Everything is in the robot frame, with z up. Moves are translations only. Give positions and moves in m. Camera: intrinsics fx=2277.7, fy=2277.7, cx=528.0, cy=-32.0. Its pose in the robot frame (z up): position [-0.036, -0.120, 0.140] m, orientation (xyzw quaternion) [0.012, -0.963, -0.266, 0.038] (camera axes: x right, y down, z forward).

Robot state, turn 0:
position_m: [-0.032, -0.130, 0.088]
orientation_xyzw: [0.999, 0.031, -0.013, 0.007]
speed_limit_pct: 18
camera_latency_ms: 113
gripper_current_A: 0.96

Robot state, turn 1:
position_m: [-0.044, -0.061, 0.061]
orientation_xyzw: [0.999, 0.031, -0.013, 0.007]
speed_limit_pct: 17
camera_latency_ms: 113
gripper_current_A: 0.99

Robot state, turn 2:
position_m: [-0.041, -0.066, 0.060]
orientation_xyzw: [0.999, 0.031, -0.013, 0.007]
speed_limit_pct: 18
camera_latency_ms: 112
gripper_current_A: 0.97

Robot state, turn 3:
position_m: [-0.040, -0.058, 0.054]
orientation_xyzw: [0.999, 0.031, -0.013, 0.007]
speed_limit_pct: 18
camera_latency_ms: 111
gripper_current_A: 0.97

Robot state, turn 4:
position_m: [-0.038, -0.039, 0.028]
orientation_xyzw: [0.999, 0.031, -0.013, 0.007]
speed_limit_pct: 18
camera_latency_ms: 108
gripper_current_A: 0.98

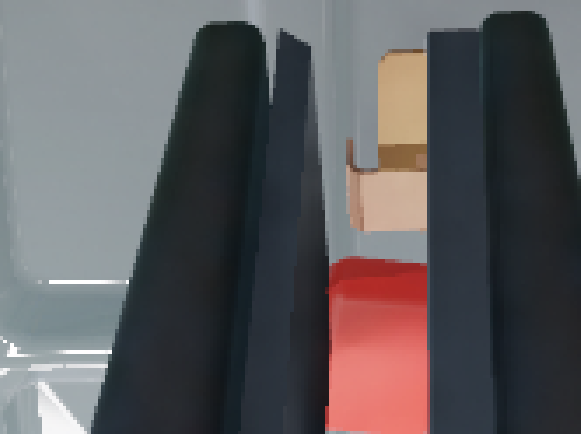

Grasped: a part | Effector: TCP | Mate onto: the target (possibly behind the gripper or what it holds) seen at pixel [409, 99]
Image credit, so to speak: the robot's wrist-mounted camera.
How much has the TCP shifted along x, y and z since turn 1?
[0.006, 0.022, -0.033]
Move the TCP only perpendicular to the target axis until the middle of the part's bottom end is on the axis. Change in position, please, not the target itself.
[-0.002, -0.002, 0.000]
